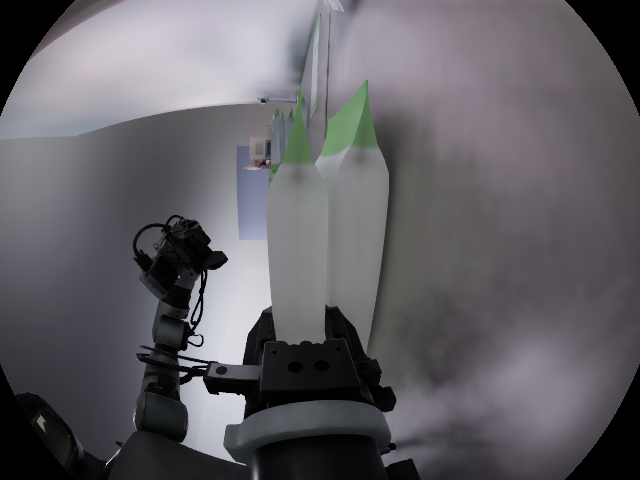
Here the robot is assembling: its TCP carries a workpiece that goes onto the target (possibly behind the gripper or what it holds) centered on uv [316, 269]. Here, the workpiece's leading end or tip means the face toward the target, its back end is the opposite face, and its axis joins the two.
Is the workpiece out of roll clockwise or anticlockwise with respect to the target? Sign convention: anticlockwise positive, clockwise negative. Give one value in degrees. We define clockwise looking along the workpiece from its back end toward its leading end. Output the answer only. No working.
+1
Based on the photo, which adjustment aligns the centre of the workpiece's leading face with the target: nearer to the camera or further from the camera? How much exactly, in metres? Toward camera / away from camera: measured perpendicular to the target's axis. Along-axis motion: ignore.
Unclear from this view: probably between 0.0130 m nearer and 0.0170 m further. I'd look again from closer, or from another side.
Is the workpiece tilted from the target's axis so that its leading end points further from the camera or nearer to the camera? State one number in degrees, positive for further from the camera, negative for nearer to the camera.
-1
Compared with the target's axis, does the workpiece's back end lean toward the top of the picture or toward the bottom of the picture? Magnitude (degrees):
0 degrees
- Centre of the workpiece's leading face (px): [314, 290]
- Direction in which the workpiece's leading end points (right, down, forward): [0.99, -0.01, 0.12]
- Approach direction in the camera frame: [0.99, -0.01, 0.14]
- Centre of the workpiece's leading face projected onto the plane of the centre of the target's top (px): [318, 290]
